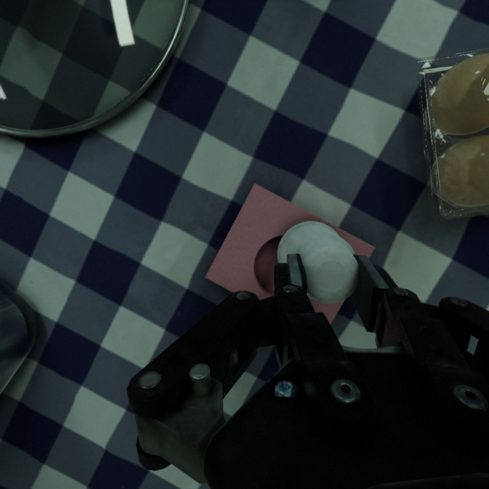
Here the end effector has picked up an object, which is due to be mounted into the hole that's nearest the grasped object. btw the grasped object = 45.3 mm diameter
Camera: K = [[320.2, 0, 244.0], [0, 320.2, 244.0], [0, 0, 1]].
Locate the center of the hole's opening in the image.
(287, 268)
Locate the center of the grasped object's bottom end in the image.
(310, 254)
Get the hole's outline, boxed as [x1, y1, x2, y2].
[253, 234, 320, 301]
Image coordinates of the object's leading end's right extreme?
(343, 254)
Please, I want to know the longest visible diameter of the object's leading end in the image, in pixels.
67 px
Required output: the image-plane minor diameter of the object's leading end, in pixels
64 px
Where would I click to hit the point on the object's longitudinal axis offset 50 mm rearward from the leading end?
(323, 267)
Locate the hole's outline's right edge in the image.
(320, 268)
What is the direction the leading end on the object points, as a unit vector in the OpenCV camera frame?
[0.07, -0.12, 0.99]
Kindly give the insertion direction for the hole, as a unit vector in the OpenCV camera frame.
[0.06, -0.08, 0.99]
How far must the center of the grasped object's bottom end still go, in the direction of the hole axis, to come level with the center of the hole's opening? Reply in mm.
Unclear when looking along the axis: probably 0 to 10 mm. A look from the side would help.
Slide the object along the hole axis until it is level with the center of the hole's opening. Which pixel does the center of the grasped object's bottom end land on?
(309, 253)
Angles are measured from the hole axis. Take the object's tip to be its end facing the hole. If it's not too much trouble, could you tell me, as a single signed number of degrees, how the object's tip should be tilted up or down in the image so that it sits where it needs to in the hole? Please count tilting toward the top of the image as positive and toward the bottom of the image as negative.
-2°
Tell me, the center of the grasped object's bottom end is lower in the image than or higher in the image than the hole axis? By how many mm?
Higher, 10.6 mm
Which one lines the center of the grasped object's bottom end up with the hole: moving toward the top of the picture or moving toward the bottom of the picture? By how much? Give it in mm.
Down, 10.6 mm
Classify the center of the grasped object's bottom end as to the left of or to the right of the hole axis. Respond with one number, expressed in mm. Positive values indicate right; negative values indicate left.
15.5
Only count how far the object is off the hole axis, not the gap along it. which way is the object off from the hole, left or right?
right
